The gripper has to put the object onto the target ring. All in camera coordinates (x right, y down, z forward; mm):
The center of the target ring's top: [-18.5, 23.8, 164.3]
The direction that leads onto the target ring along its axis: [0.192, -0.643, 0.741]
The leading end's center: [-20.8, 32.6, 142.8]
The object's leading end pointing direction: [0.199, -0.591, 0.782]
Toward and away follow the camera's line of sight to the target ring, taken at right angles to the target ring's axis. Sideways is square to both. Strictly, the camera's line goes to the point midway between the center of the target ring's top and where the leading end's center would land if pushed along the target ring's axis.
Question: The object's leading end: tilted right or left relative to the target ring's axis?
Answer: Right
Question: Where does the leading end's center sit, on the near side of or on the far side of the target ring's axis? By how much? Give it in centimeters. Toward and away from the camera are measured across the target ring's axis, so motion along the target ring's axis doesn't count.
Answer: 0.77 cm to the near side
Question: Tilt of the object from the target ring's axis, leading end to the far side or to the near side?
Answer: Far side
